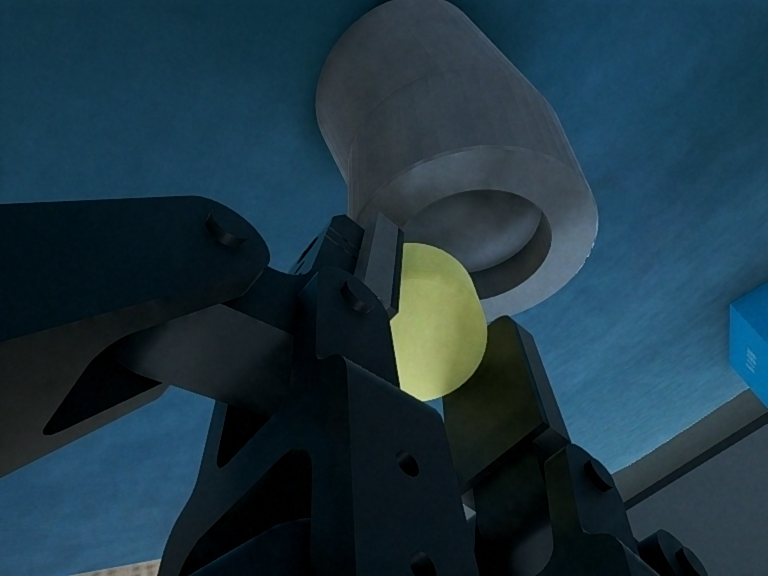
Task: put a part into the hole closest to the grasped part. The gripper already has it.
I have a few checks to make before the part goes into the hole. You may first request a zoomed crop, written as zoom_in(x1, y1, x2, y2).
zoom_in(250, 60, 660, 470)
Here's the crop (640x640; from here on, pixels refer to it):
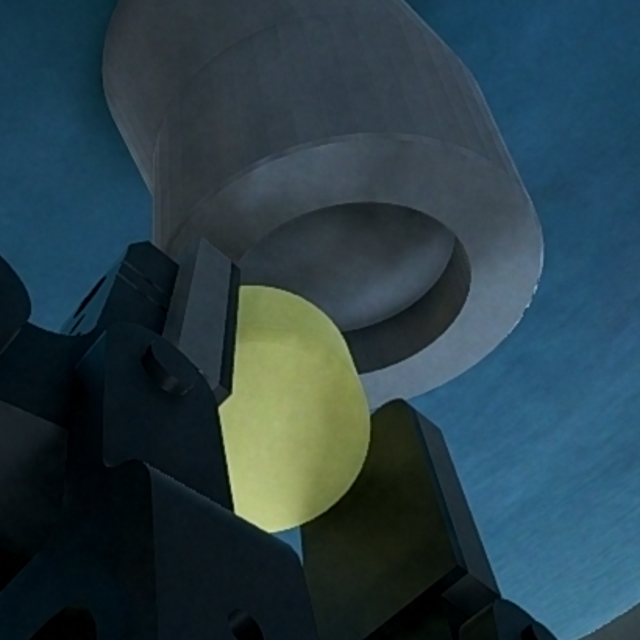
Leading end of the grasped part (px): (249, 385)
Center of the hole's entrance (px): (346, 299)
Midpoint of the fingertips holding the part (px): (270, 401)
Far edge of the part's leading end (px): (267, 475)
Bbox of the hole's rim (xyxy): [224, 201, 471, 377]
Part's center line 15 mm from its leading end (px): (254, 430)
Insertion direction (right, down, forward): [-0.05, -0.75, 0.66]
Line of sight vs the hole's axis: 46 deg
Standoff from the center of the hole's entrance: 10 mm
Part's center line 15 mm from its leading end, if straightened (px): (257, 470)
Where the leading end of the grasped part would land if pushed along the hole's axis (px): (244, 336)
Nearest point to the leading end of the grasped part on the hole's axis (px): (356, 347)

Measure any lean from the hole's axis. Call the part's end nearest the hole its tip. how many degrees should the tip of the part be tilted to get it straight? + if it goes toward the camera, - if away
+27°

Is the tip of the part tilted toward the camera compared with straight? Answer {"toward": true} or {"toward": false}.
{"toward": false}

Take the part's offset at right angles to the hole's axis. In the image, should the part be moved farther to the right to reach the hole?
Yes

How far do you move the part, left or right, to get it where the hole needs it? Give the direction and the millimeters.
16 mm right

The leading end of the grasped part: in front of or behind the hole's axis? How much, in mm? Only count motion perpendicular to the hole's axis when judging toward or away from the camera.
Behind, 5 mm

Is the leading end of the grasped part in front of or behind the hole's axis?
Behind
